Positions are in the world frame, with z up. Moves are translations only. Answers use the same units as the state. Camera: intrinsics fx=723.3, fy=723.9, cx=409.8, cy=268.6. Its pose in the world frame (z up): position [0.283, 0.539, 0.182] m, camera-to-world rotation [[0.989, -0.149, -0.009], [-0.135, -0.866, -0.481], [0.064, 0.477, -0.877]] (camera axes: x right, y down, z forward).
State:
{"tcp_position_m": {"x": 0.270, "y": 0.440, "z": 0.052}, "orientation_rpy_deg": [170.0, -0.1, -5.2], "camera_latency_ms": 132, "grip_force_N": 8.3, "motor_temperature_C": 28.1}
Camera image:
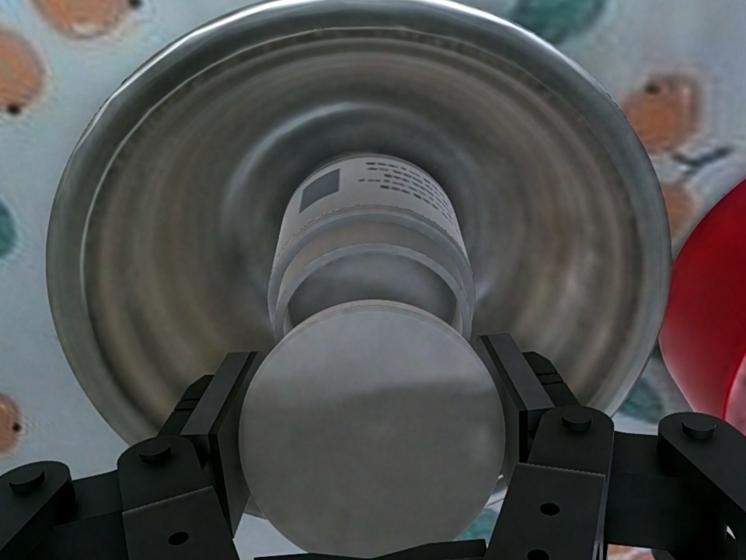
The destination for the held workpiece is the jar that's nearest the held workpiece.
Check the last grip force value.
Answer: 8.3 N
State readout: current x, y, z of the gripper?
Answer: {"x": 0.270, "y": 0.440, "z": 0.052}
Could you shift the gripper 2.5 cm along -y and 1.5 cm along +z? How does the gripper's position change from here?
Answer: {"x": 0.000, "y": -0.025, "z": 0.015}
